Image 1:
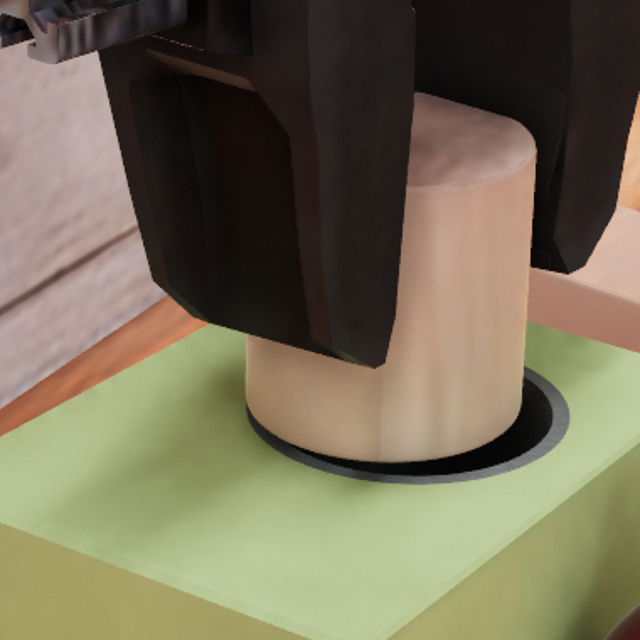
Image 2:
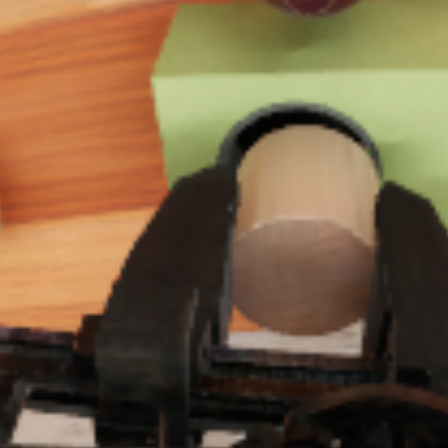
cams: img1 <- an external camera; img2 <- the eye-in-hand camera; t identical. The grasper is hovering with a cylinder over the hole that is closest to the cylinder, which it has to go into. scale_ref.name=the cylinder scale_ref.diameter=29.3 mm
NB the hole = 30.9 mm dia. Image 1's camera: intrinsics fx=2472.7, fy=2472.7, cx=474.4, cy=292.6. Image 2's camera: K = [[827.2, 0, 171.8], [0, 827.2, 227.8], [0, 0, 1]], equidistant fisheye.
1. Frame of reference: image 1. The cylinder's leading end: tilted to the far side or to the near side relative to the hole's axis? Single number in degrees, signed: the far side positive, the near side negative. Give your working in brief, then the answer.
Leading end at (383, 401)
10 mm back along its center line: (386, 315)
If it were straight, that would be at (386, 315)
The difference has a component of 0.0 px to the far side
At about 3.9 px/mm, that's 0.0 / 3.9 = 0.0 mm
Its back end leans asin(0.0 / 10) = 0° that way
So: 0
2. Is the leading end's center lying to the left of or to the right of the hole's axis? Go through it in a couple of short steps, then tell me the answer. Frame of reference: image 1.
Leading end at (383, 401), hole at (408, 408)
Gap along the axis ≈ 0.9 mm
Pushed straight in, it lands at (383, 409)
Its miss has a component of 25.3 px left
Scale that way ≈ 9.38 px/mm
Offset = 25.3 / 9.38 = 2.7 mm
So: left
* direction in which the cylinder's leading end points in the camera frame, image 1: [-0.05, 0.92, 0.40]
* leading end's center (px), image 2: (307, 184)
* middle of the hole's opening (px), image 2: (298, 173)
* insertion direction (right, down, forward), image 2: [0.16, -0.62, 0.77]
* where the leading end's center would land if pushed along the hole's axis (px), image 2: (307, 182)
